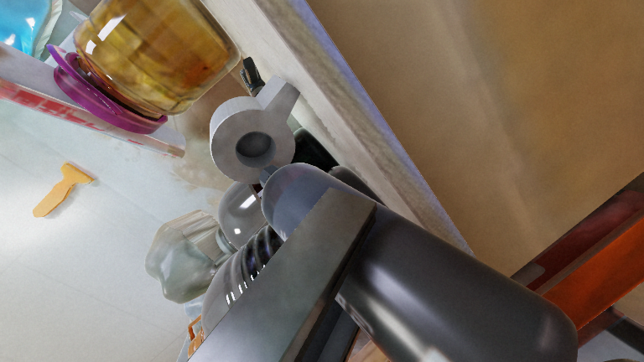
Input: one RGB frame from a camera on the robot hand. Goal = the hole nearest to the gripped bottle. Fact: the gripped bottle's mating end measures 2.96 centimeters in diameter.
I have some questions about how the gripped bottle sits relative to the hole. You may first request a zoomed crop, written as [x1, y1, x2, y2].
[180, 110, 330, 260]
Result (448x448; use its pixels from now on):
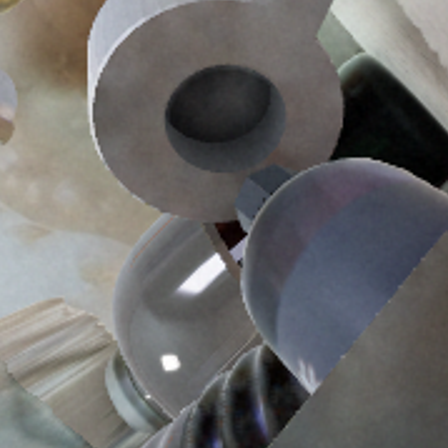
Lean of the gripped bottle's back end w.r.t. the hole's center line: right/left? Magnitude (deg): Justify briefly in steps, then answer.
Leading end at (270, 200)
30 mm back along its center line: (333, 250)
If it were straight, that would be at (301, 268)
The difference has a component of 36.5 px right
At about 4.39 px/mm, that's 36.5 / 4.39 = 8.3 mm
Its back end leans asin(8.3 / 30) = 16° that way, so its leading end points left
Answer: Right, 16 degrees
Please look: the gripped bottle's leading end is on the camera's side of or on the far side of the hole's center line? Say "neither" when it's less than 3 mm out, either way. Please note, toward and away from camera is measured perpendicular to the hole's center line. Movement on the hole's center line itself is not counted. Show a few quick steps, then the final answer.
Leading end at (270, 200), hole at (228, 121)
Gap along the axis ≈ 19.3 mm
Pushed straight in, it lands at (255, 165)
Its miss has a component of 50.7 px away from the camera
Scale that way ≈ 3.2 px/mm
Offset = 50.7 / 3.2 = 15.8 mm
Answer: Far side
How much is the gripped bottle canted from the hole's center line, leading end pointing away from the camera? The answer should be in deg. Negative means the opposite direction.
0
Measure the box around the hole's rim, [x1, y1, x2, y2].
[164, 64, 286, 172]
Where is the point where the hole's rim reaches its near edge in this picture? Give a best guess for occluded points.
(204, 68)
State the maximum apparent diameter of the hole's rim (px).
122 px
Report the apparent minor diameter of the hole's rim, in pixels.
108 px
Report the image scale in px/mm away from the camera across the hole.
3.4
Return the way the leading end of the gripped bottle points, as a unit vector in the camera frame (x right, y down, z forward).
[-0.65, -0.41, 0.64]
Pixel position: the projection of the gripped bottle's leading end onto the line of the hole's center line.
(242, 154)
